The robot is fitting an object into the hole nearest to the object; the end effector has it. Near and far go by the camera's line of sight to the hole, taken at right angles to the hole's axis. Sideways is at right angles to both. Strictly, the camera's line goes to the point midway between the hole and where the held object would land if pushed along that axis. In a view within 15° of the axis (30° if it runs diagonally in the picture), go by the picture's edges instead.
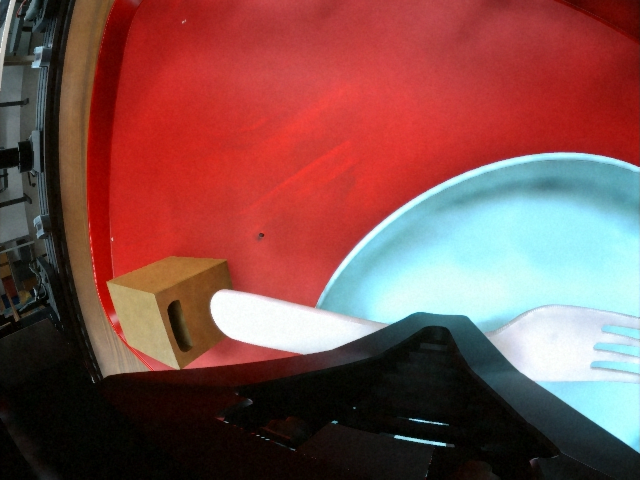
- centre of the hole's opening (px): [179, 327]
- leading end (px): [213, 311]
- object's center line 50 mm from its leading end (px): [318, 331]
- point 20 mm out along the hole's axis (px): [208, 336]
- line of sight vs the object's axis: 43.2°
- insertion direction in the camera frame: [-0.89, 0.01, 0.46]
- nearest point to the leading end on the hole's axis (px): [204, 335]
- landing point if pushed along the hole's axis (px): [188, 306]
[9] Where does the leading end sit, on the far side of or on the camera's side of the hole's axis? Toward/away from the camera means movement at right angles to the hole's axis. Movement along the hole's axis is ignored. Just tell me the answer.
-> far side
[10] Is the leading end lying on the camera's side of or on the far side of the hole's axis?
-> far side
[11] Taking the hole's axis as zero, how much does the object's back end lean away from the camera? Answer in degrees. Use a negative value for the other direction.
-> -0.7
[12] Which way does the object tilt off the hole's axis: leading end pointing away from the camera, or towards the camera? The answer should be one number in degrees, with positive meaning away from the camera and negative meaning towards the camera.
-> 0.7
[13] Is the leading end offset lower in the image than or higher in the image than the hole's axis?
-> higher
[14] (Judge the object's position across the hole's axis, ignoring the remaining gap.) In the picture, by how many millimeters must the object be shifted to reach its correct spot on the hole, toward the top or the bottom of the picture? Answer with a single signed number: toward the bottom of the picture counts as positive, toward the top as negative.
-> +10.6 mm
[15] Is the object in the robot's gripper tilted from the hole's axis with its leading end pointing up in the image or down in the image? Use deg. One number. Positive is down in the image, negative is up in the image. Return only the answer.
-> -0.4
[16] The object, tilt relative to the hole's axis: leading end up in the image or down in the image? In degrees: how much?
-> up, 0.4°
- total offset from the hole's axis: 10.9 mm
